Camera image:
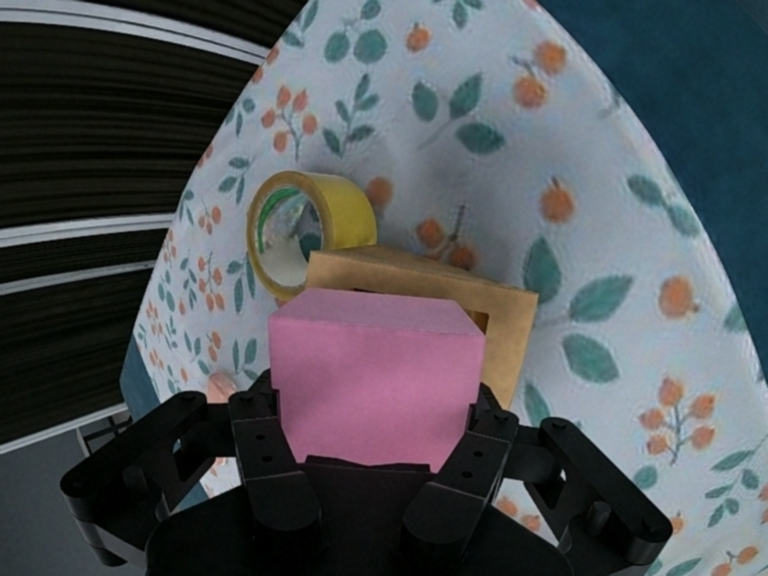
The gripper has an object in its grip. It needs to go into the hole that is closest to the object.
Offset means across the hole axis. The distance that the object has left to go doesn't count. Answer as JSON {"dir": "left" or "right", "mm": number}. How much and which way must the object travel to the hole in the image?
{"dir": "right", "mm": 15.4}
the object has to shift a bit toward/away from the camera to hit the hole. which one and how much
away, 7.1 mm
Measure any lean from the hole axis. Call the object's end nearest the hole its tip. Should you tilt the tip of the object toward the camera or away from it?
away
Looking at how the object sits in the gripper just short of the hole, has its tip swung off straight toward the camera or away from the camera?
Its tip has swung 4° toward the camera.
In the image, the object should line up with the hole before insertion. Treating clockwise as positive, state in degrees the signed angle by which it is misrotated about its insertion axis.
-6°
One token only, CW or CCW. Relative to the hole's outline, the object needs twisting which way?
CW
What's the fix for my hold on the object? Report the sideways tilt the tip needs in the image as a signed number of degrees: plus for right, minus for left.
-2°
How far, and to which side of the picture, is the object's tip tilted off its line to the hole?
2° to the right
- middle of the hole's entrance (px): x=409, y=368
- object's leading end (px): x=377, y=361
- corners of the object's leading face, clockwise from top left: x=308, y=286, x=459, y=299, x=440, y=425, x=305, y=414
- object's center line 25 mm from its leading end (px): x=375, y=383
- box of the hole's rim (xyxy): [328, 287, 492, 437]
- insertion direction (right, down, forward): [0.00, -0.11, 0.99]
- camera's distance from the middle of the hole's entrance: 18.8 cm
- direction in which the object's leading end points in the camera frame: [0.02, -0.18, 0.98]
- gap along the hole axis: 6.1 mm
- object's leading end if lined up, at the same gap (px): x=410, y=372
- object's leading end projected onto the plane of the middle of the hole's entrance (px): x=378, y=358
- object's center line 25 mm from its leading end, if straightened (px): x=376, y=379
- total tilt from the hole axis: 5°
